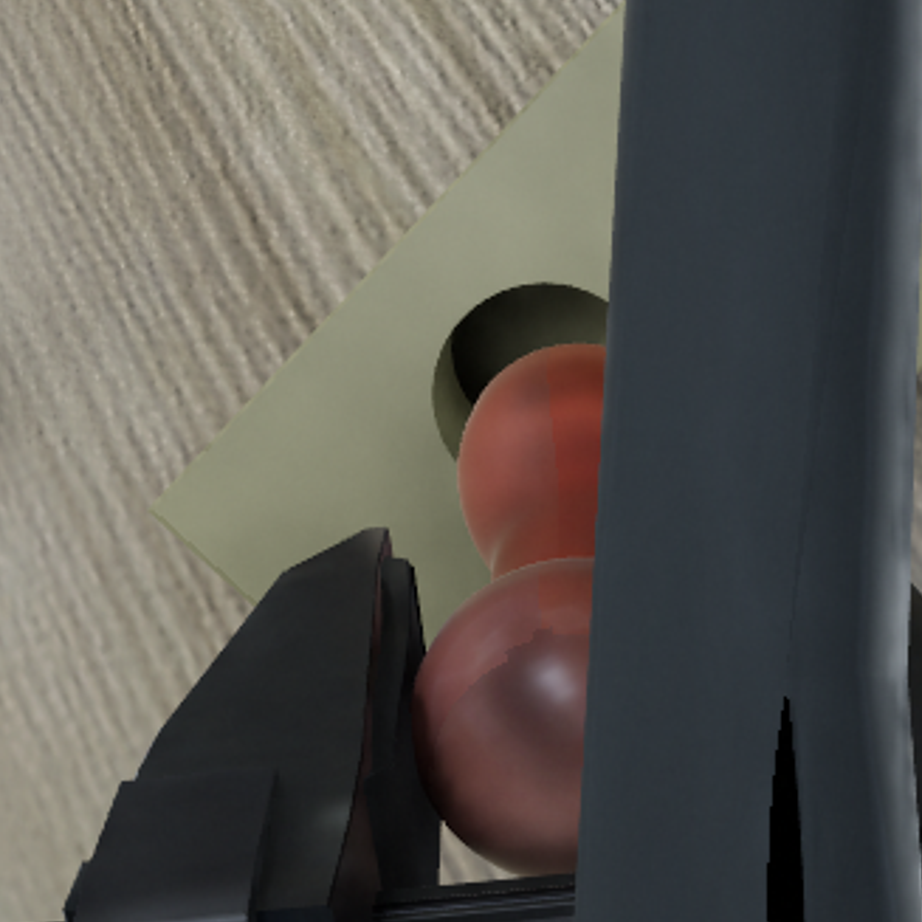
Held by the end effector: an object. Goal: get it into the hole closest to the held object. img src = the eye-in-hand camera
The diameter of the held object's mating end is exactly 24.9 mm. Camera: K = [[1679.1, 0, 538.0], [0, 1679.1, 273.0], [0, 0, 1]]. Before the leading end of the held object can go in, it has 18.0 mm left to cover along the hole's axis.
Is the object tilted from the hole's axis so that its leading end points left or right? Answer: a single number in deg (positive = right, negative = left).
0
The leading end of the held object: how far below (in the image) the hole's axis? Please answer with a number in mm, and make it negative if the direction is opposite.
1.6
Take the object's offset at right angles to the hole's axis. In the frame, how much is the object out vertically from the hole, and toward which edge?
1.6 mm, toward the bottom edge
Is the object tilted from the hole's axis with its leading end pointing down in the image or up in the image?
Up
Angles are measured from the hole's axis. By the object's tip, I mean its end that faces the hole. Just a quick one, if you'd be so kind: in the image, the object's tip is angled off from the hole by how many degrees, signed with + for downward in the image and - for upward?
-16°
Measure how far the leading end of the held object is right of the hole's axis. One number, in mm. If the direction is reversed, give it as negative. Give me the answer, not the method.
3.8
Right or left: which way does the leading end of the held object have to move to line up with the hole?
Left
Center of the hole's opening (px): (544, 394)
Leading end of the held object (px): (578, 442)
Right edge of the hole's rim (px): (657, 395)
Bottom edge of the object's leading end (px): (578, 540)
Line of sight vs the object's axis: 28°
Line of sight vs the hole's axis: 11°
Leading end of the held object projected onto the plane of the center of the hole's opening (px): (577, 408)
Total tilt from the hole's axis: 16°
